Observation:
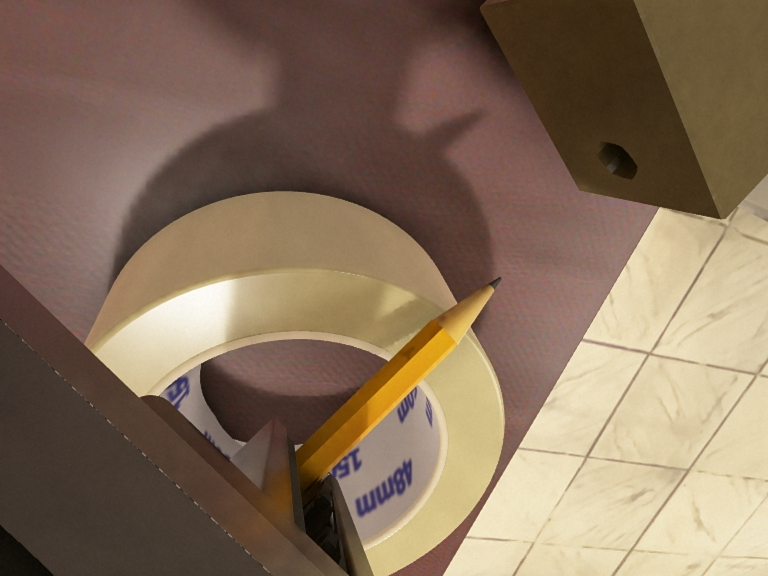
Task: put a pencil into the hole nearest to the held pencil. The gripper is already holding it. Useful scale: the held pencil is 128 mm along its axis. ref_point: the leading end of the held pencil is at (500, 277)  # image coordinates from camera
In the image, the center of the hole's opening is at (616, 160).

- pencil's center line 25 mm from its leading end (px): (417, 359)
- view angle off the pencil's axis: 75 deg
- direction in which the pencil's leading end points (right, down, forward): [0.72, -0.68, 0.11]
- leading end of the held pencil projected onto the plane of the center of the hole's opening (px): (609, 167)

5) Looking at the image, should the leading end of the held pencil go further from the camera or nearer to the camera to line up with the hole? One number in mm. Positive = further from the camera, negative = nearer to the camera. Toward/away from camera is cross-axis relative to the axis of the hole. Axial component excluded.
-4

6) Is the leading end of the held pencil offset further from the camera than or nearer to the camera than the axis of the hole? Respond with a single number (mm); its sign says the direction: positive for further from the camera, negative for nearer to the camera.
+4

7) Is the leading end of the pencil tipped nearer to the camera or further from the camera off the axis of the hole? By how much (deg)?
0 deg

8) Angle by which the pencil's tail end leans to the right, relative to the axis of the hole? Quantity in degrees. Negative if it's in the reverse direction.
-1
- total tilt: 1 deg
